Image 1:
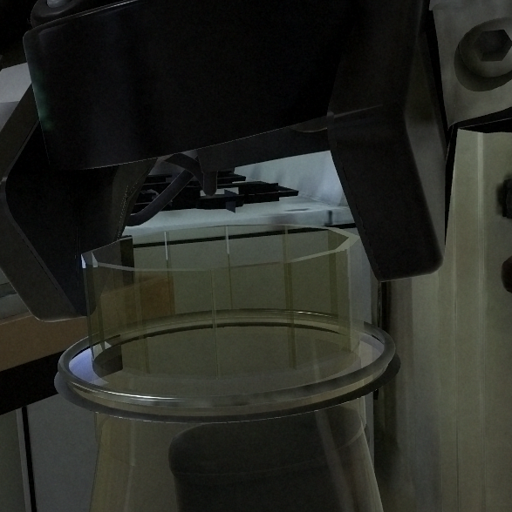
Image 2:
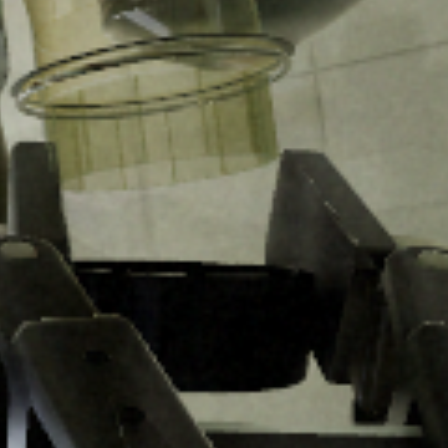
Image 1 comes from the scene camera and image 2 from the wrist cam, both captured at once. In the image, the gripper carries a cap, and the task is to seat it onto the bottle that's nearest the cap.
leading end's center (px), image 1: [214, 129]
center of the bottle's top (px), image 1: [219, 243]
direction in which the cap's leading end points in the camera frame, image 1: [0.23, 0.94, 0.24]
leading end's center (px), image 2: [176, 266]
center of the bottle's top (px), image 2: [162, 174]
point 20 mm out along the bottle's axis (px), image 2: [179, 304]
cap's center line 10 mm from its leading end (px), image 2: [174, 331]
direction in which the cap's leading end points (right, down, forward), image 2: [0.03, -1.00, -0.02]
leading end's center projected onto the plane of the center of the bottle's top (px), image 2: [164, 174]
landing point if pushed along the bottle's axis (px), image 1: [221, 243]
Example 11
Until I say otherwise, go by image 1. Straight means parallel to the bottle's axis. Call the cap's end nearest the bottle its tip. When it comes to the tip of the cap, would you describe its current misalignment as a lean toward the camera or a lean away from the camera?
Away
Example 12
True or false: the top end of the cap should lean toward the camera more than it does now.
False
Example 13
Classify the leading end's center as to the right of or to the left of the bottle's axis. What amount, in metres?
right, 0.0003 m
